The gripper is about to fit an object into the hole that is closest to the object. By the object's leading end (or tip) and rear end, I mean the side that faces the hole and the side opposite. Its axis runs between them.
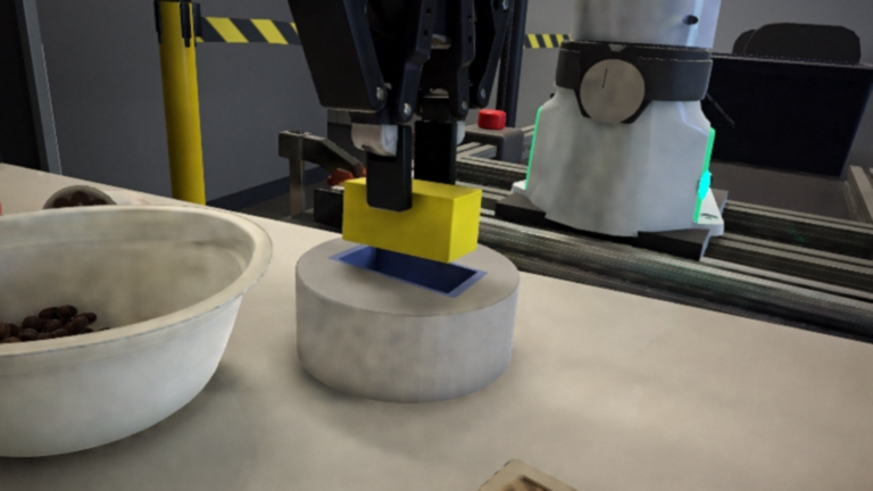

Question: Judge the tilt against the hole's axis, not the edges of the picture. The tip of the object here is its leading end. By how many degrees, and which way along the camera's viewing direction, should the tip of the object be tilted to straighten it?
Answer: 5° away from the camera
